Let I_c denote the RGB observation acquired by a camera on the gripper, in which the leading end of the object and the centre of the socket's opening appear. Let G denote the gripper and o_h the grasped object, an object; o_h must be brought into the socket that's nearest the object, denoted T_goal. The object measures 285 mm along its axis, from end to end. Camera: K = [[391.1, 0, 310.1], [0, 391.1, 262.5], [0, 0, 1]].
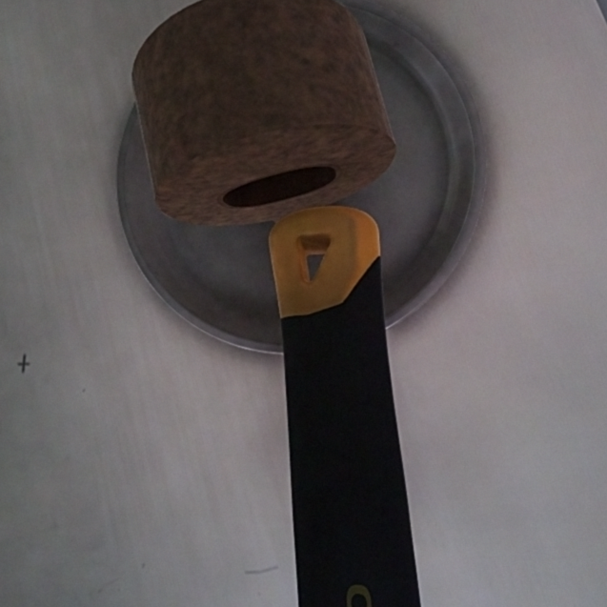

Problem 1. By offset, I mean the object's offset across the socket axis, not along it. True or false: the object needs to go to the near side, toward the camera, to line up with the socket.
False
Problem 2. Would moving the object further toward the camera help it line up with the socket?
No
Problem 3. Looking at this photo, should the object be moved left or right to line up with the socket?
It should be moved left.
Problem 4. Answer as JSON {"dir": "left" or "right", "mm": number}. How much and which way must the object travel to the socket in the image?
{"dir": "left", "mm": 11.7}
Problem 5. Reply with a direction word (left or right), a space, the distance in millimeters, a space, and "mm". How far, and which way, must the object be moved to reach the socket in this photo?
left 11.7 mm
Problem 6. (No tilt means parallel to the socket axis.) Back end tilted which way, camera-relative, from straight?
Toward the camera.
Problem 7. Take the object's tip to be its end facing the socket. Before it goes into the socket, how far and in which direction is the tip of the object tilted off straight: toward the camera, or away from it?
8° away from the camera
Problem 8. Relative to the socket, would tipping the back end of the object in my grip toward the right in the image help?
Yes
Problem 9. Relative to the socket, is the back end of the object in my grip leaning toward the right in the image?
No
